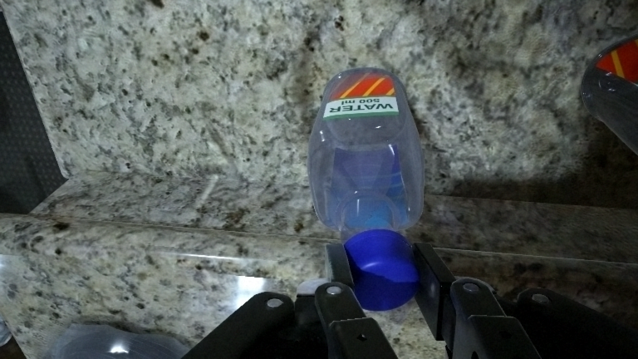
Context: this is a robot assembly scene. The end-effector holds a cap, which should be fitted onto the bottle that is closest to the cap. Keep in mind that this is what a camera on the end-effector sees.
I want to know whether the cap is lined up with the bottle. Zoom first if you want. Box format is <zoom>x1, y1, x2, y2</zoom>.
<zoom>290, 190, 420, 320</zoom>
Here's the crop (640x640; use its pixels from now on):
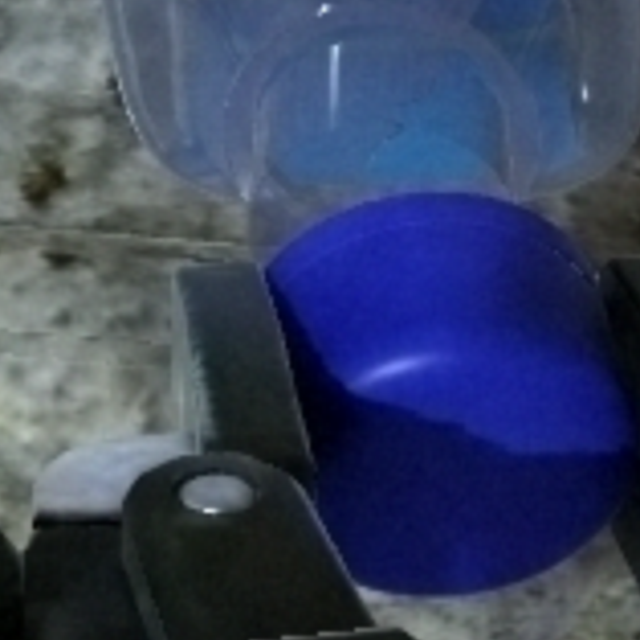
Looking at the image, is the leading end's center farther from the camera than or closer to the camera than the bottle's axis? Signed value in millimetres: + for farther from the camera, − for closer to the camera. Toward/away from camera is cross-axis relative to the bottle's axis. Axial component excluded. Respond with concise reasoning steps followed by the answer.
Leading end at (419, 323), bottle at (381, 234)
Gap along the axis ≈ 15.2 mm
Pushed straight on, it lands at (415, 211)
Its miss has a component of 23.6 px closer to the camera
Scale that way ≈ 8.43 px/mm
Offset = 23.6 / 8.43 = 2.8 mm
Final answer: -2.8
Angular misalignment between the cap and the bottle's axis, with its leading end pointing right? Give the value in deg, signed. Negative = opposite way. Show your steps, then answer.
Leading end at (419, 323)
10 mm back along its center line: (437, 412)
If it were straight, that would be at (422, 407)
The difference has a component of 15.1 px right
At about 12.33 px/mm, that's 15.1 / 12.33 = 1.2 mm
Its rear end leans asin(1.2 / 10) = 7° that way, so its leading end points left
Final answer: -7
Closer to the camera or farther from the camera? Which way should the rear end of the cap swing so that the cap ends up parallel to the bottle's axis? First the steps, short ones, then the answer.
Leading end at (419, 323)
10 mm back along its center line: (437, 412)
If it were straight, that would be at (422, 407)
The difference has a component of 4.8 px farther from the camera
At about 8.99 px/mm, that's 4.8 / 8.99 = 0.5 mm
Its rear end leans asin(0.5 / 10) = 3° that way, so its leading end points closer to the camera
Final answer: closer
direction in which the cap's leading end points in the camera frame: [-0.03, -0.56, 0.83]
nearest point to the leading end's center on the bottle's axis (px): (382, 348)
